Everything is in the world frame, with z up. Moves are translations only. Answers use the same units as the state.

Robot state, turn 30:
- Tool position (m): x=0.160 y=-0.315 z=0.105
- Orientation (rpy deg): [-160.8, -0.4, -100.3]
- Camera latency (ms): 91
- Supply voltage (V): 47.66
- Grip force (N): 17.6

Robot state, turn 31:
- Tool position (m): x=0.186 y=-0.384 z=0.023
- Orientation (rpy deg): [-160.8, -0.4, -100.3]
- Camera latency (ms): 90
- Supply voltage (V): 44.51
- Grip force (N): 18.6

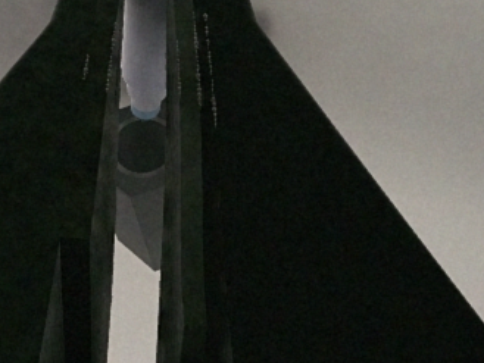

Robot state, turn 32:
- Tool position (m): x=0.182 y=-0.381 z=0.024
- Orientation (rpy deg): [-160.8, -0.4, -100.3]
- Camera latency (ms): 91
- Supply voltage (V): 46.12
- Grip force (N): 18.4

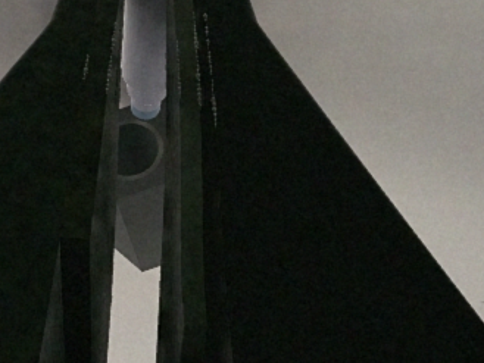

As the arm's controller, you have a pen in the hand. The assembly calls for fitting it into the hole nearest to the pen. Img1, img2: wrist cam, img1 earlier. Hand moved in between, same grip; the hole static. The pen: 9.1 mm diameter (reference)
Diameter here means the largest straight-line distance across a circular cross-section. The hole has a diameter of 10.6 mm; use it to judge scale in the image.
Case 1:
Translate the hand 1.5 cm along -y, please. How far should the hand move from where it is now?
x=0.000 y=-0.015 z=0.000
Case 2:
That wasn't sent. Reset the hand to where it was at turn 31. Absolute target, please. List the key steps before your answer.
Now at x=0.182 y=-0.381 z=0.024
Move by x=0.004 y=-0.003 z=-0.001
x: 0.182 + 0.004 = 0.186
y: -0.381 - 0.003 = -0.384
z: 0.024 - 0.001 = 0.023
Final answer: x=0.186 y=-0.384 z=0.023
